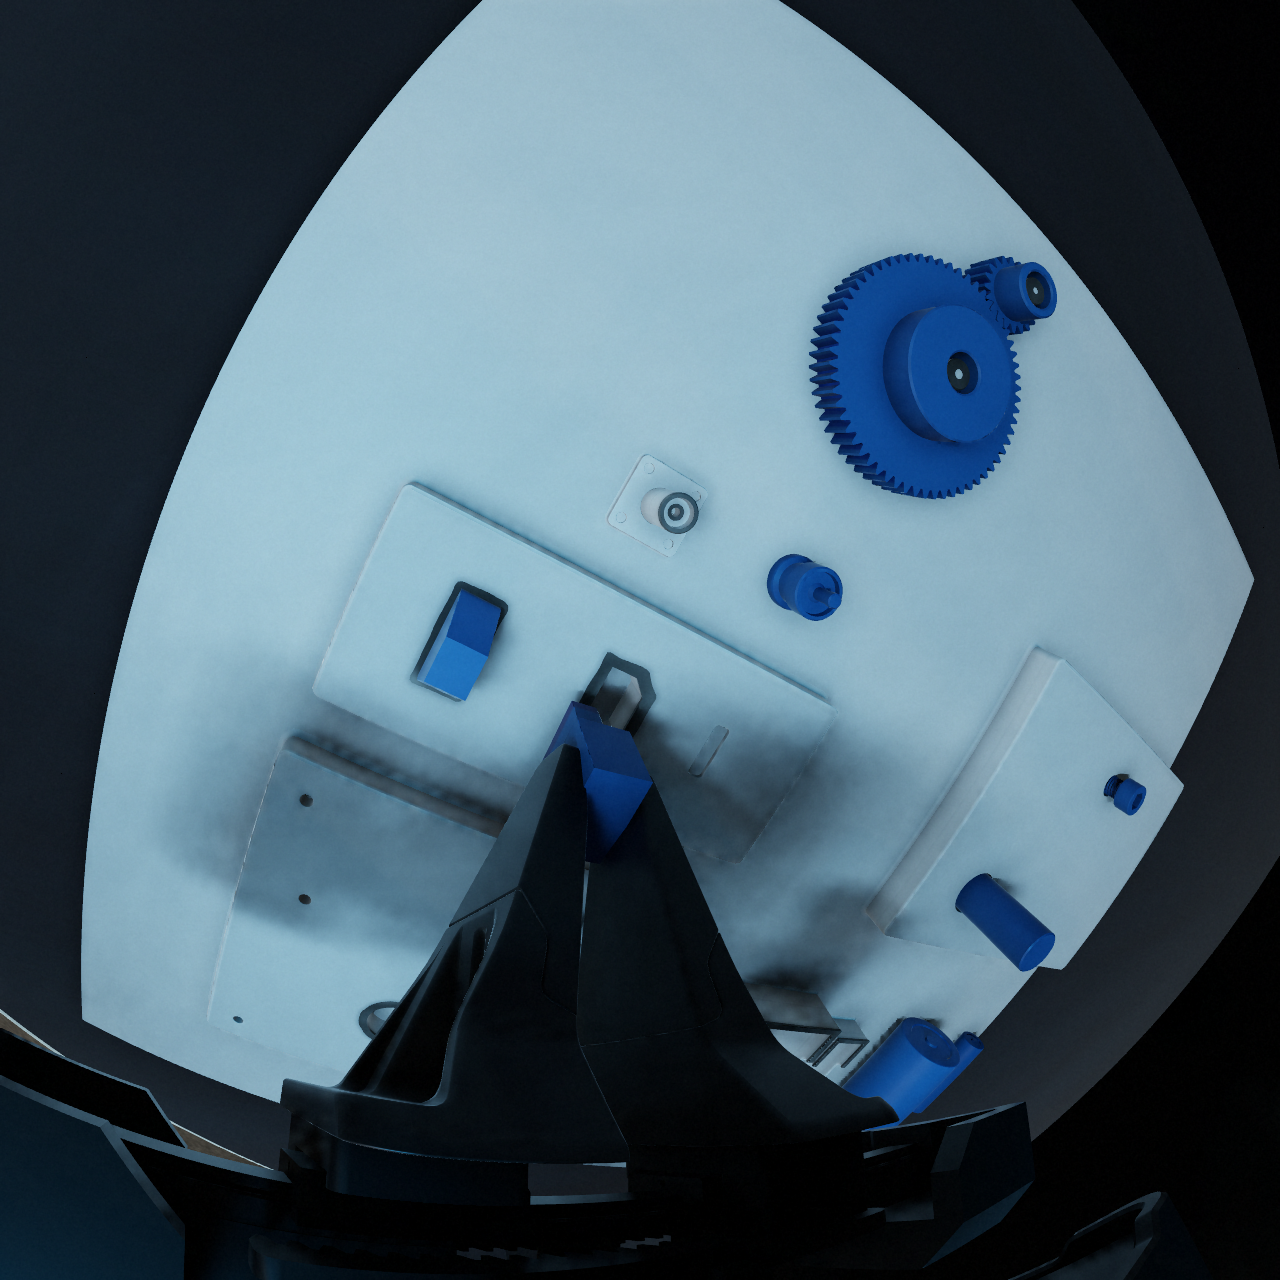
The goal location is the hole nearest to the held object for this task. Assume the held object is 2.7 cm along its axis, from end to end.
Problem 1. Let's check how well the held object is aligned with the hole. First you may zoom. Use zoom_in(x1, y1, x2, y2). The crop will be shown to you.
zoom_in(460, 590, 690, 820)
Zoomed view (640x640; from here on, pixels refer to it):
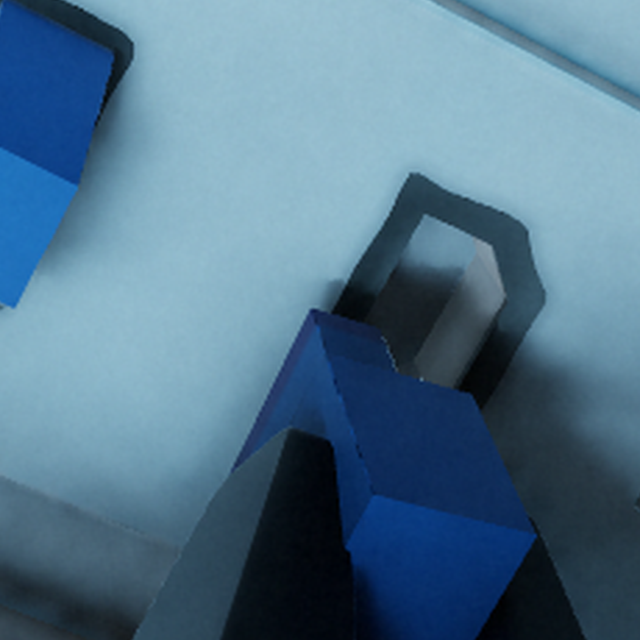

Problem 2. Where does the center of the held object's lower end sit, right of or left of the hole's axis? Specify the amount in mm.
10.1 mm left

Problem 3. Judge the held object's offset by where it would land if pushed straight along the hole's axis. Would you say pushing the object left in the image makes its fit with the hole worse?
Yes

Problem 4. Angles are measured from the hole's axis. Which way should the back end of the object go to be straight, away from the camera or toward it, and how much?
Toward the camera, 9 degrees.

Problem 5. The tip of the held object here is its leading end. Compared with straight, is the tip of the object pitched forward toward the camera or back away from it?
The tip is pitched forward toward the camera.
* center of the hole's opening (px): [422, 337]
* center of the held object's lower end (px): [312, 409]
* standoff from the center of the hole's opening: 6.9 mm
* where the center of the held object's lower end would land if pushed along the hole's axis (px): [300, 373]
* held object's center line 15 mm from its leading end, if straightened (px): [343, 501]
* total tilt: 9 degrees
